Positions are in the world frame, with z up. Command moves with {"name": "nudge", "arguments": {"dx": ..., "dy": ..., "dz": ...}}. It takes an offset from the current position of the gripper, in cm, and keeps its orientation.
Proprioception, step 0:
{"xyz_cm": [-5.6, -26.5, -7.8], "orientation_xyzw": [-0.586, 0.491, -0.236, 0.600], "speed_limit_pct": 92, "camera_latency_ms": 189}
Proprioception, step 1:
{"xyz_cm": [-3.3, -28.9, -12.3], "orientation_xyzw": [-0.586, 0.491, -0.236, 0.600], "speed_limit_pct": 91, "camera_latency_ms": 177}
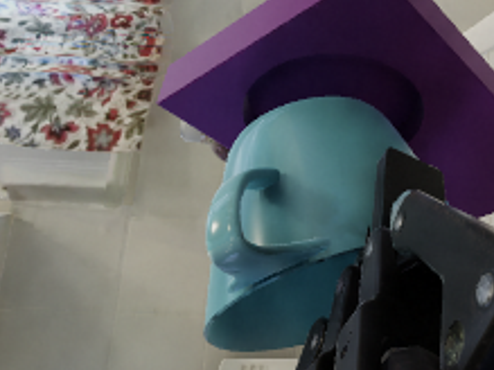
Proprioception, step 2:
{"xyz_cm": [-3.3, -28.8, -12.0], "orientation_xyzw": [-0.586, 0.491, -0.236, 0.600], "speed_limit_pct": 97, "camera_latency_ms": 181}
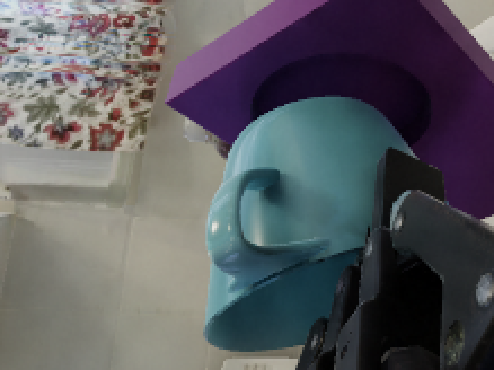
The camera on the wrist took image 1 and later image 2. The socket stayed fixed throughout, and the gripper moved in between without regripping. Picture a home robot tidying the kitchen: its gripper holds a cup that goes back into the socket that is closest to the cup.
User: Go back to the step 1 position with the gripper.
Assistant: {"name": "nudge", "arguments": {"dx": 0.0, "dy": -0.1, "dz": -0.3}}
